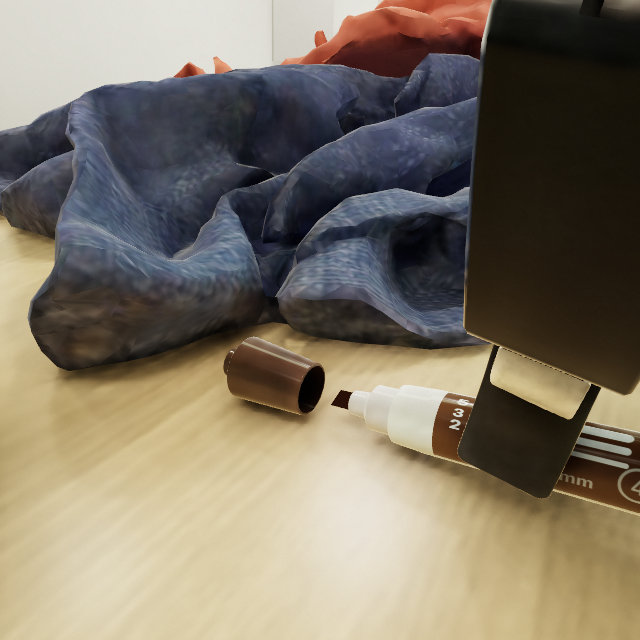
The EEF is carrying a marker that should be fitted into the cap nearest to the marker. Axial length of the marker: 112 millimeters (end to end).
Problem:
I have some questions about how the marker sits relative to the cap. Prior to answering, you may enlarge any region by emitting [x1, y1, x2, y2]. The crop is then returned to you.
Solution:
[280, 320, 440, 480]
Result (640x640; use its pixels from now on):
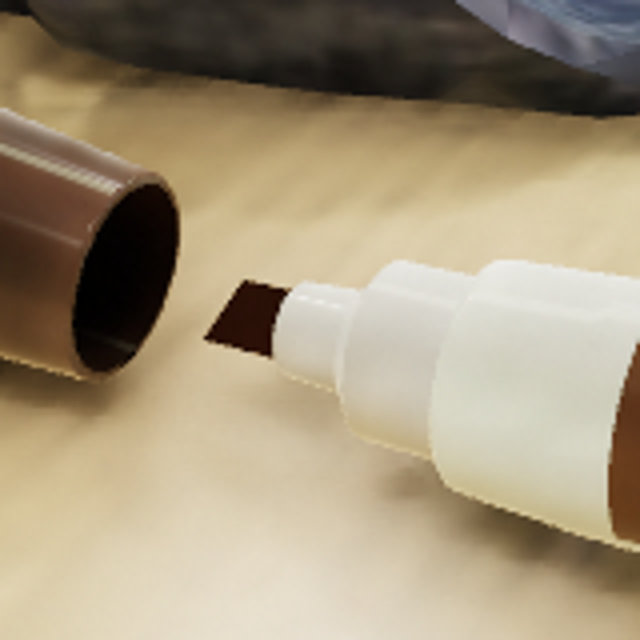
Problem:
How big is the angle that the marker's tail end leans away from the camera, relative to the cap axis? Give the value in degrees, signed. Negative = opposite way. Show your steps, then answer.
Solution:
If it were straight, the marker would be seen about 66° from end-on
It's seen about 62° from end-on
Its tail end leans 66 - 62 = 4° toward the camera, so its leading end points away from the camera
Final answer: -4
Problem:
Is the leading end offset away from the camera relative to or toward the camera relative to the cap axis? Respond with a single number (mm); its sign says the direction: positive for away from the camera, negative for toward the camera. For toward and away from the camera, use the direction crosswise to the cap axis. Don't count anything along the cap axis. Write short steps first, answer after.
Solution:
Leading end at (212, 315), cap at (126, 278)
Gap along the axis ≈ 5.7 mm
Pushed straight in, it lands at (145, 291)
Its miss has a component of 21.8 px away from the camera
Scale that way ≈ 6.18 px/mm
Offset = 21.8 / 6.18 = 3.5 mm
Final answer: +3.5
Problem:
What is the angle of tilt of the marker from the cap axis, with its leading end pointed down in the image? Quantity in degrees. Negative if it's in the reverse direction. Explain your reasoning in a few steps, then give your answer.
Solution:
Leading end at (212, 315)
20 mm back along its center line: (470, 379)
If it were straight, that would be at (470, 404)
The difference has a component of 23.6 px up in the image
At about 15.06 px/mm, that's 23.6 / 15.06 = 1.6 mm
Its tail end leans asin(1.6 / 20) = 5° that way, so its leading end points down in the image
Final answer: +5
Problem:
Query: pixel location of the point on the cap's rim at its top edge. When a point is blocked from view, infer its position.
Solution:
(159, 184)
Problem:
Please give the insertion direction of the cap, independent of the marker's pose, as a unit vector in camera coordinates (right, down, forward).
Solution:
[-0.85, -0.24, 0.46]
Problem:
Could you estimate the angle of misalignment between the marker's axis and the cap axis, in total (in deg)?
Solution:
6°
